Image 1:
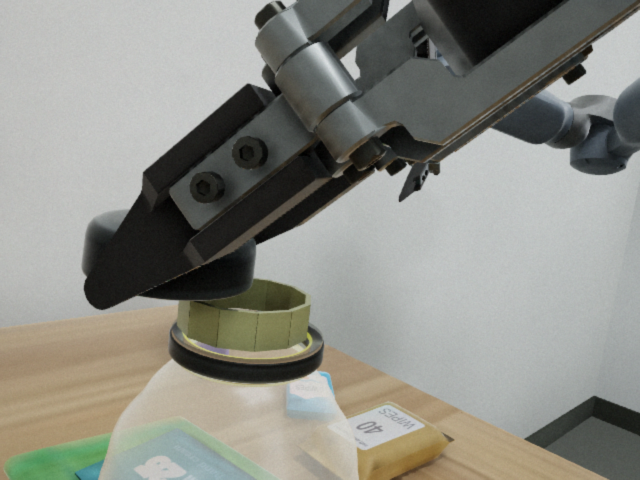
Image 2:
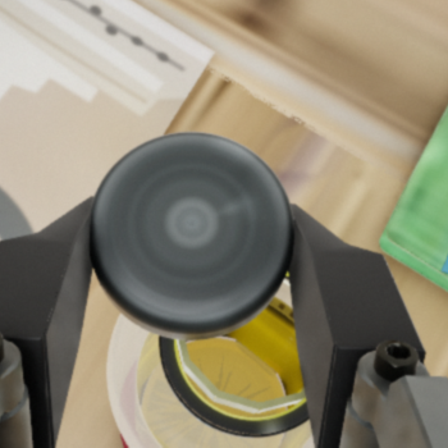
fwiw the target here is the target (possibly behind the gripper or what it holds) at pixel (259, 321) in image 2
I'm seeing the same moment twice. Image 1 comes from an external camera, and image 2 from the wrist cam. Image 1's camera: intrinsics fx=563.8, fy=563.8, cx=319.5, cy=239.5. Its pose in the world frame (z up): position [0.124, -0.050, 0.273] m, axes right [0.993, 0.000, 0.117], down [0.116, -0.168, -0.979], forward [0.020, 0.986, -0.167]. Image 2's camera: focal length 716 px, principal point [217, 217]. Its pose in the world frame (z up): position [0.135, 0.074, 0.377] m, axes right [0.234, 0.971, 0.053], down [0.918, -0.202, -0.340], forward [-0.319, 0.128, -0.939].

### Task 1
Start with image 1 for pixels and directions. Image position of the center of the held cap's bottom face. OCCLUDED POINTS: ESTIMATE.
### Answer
[170, 274]

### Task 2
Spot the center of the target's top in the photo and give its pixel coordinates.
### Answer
[247, 292]

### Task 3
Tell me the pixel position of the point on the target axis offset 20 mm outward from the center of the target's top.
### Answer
[254, 219]

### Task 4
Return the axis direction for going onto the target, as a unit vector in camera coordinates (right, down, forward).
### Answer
[-0.12, 0.98, 0.17]

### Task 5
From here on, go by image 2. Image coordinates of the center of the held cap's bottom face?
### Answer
[191, 241]

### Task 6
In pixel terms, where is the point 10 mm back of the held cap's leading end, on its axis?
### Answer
[191, 227]

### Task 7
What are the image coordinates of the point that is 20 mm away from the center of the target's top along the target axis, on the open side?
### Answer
[271, 299]

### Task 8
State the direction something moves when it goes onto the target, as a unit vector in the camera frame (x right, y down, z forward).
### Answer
[-0.05, 0.34, 0.94]

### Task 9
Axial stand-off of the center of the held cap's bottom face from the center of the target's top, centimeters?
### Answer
0.5 cm

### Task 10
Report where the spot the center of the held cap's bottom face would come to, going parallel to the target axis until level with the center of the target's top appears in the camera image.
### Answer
[190, 248]

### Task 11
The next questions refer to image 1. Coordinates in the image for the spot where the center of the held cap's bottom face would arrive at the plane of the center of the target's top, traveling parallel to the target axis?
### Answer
[168, 295]

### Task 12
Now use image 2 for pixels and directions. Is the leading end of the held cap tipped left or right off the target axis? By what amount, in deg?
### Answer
0°

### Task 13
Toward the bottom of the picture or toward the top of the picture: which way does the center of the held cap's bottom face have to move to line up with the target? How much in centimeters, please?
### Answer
1.6 cm down

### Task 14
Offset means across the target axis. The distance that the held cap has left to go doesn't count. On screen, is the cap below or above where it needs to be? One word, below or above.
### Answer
above

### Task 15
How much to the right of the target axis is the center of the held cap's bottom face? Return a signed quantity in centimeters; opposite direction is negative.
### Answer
-1.4

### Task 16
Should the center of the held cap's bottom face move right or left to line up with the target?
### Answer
right

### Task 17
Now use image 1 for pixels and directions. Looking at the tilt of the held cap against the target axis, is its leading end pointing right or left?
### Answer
left

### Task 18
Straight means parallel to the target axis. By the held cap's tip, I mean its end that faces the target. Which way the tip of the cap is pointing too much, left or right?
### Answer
It points too much to the left.
